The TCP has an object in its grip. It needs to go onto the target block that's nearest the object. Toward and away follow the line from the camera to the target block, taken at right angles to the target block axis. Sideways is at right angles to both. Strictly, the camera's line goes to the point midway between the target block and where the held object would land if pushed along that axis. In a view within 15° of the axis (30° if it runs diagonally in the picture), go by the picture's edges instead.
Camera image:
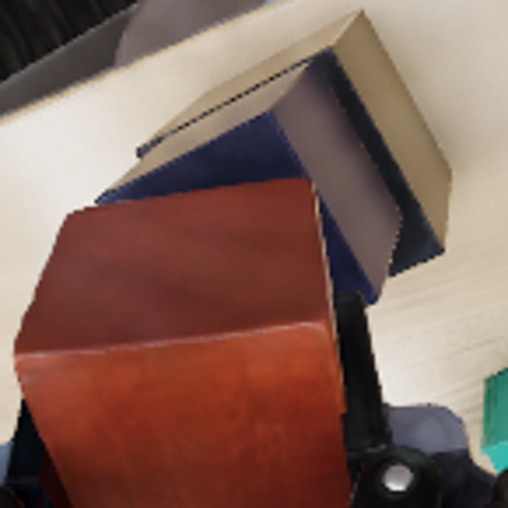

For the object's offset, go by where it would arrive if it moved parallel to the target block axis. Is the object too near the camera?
No
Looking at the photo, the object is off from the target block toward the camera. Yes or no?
No
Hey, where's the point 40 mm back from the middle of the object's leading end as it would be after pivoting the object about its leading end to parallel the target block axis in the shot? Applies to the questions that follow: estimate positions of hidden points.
(141, 399)
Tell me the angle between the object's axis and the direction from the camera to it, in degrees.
34.3°
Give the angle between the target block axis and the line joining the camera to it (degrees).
29.9°
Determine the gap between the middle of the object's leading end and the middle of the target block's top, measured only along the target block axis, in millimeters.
14.6 mm
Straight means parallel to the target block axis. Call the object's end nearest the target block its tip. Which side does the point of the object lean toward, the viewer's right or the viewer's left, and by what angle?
The viewer's left, 15.3°
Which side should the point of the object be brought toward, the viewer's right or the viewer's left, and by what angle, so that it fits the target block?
The viewer's right, 15.3°
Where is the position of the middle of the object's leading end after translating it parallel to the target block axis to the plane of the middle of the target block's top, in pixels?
(230, 266)
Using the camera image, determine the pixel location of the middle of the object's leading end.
(211, 295)
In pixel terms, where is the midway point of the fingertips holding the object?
(206, 331)
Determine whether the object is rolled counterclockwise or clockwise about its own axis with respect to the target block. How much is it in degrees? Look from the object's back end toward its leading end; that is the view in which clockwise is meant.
clockwise, 21.1°
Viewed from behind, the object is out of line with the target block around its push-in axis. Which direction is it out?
Clockwise
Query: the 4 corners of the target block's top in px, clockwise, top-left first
(92, 200), (272, 110), (381, 303), (198, 372)
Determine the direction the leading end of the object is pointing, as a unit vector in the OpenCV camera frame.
[0.04, -0.29, 0.95]
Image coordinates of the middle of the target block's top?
(232, 253)
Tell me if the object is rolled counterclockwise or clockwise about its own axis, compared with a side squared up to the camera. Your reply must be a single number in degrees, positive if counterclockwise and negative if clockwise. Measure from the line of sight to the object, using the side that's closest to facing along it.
15.3
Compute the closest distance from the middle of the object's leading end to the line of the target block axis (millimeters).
3.4 mm
